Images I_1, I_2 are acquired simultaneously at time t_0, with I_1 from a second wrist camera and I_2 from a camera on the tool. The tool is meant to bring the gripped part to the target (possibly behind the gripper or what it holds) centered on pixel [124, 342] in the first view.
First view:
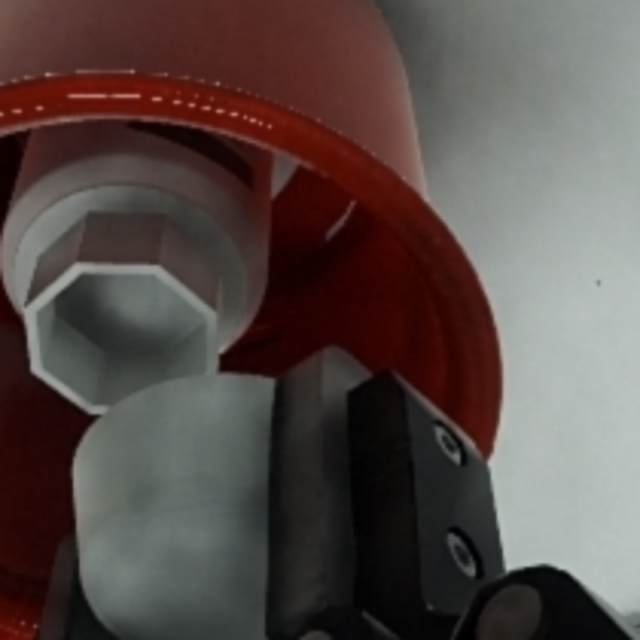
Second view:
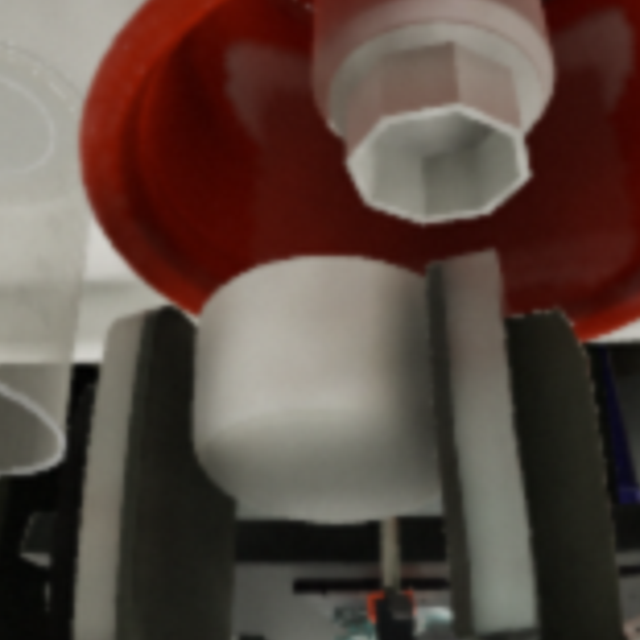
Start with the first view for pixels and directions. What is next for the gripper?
Tilt the gripped part's tail end 5° left and 6° to the near side, pivoting on its leading end. Shift the gripped part 13.0 mm left and 5.6 mm to the far side. Then slide it straight on.
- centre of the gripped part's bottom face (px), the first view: (219, 474)
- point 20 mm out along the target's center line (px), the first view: (107, 444)
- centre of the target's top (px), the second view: (438, 169)
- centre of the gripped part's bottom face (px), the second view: (334, 347)
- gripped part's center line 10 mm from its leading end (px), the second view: (331, 423)
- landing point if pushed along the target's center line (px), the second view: (338, 154)
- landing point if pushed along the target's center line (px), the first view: (228, 319)
